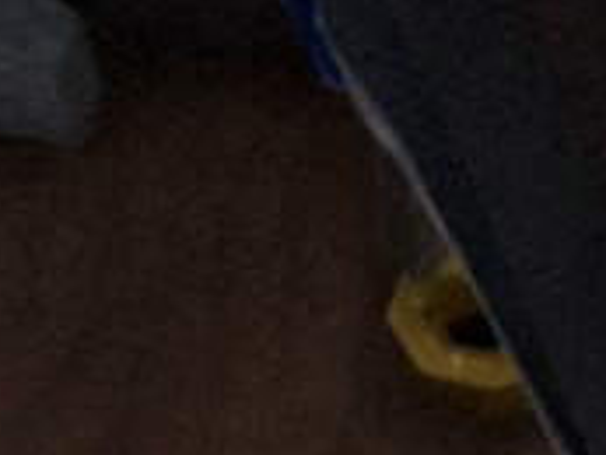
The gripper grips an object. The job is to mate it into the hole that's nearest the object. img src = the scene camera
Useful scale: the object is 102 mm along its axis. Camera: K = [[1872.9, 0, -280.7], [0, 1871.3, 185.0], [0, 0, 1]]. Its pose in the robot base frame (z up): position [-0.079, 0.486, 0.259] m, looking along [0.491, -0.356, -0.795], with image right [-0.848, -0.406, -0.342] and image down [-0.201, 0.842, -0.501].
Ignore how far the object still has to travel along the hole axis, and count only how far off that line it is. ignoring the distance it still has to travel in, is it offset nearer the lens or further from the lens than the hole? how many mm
further from the lens, 3.1 mm
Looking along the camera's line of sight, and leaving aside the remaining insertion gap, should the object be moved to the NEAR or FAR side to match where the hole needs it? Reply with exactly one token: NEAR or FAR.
NEAR
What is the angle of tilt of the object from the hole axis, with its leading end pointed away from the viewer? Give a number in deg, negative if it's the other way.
0
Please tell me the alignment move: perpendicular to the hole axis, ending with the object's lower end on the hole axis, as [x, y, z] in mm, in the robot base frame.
[-5.6, 1.5, 0.0]
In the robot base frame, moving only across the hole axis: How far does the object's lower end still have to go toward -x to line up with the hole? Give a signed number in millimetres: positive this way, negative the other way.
5.6
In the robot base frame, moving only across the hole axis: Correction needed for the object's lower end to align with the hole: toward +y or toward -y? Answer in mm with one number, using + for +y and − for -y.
1.5
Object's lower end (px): (422, 276)
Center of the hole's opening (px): (480, 308)
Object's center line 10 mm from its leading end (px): (419, 226)
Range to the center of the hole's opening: 19.2 cm
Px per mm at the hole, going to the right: 11.3
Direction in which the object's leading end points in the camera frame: [0.33, 0.50, 0.80]
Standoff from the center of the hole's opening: 1.1 mm
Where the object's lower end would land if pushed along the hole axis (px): (423, 281)
